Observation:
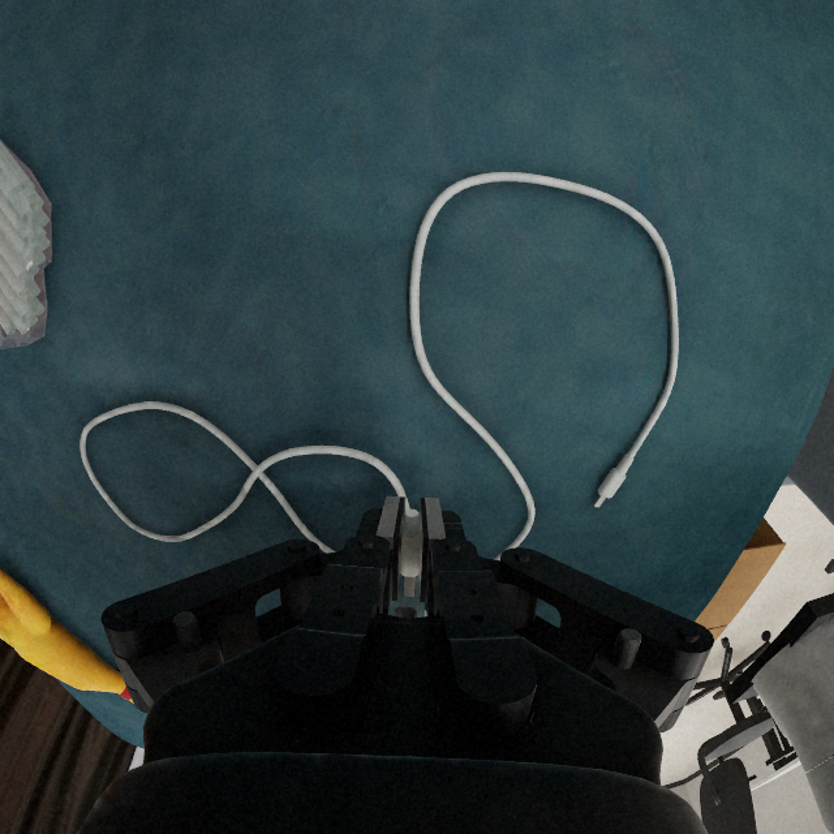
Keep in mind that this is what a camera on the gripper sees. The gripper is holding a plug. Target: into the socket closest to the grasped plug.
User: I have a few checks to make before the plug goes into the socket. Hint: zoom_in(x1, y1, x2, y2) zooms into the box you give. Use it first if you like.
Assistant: zoom_in(280, 430, 510, 660)
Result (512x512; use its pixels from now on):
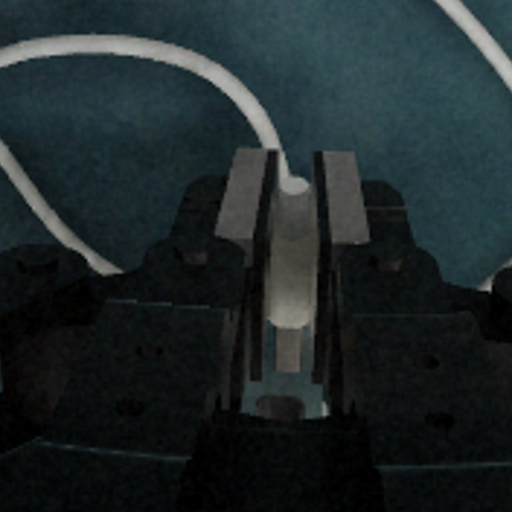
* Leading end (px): (288, 344)
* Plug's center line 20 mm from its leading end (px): (291, 264)
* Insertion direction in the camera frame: [-0.11, 0.88, 0.47]
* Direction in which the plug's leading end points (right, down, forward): [-0.03, 0.88, 0.48]

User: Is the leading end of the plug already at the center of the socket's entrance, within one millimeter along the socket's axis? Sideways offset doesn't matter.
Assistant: No
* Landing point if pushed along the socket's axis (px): (281, 391)

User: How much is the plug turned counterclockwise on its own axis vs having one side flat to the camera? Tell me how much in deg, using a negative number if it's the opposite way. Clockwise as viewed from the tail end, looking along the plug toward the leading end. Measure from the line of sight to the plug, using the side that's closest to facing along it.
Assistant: -0.4

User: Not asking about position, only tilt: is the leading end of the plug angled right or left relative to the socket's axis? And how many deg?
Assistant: 4.0 deg right

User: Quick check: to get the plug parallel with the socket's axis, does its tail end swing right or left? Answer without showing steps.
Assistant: Right

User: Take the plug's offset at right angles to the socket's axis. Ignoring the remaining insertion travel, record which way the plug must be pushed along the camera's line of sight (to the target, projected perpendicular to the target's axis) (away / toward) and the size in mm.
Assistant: Toward, 9.5 mm

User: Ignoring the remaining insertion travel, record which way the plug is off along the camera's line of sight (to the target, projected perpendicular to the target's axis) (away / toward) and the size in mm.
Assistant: Away, 9.5 mm
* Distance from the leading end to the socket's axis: 9.5 mm
